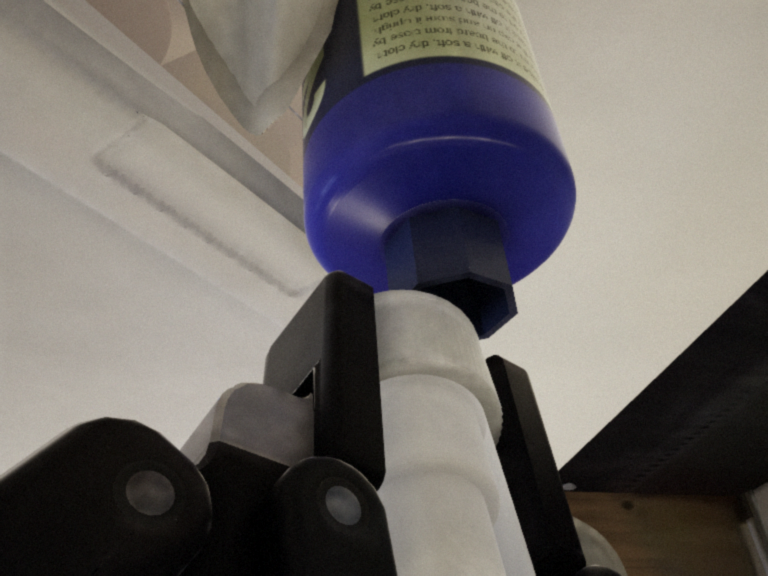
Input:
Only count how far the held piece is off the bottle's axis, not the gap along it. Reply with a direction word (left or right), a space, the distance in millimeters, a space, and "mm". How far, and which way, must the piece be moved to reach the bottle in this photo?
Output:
right 10.9 mm
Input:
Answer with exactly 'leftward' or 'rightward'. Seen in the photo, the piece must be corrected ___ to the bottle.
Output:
rightward
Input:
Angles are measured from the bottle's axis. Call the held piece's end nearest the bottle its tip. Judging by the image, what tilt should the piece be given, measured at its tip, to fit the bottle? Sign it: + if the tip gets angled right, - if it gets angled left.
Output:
4°
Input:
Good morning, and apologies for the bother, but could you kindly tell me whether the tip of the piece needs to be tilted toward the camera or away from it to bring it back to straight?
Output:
Toward
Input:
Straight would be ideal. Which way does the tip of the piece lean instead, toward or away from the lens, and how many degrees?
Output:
Away from the lens, 21°
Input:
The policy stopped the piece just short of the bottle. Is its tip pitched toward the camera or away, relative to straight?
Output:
Its tip is pitched away from the camera.
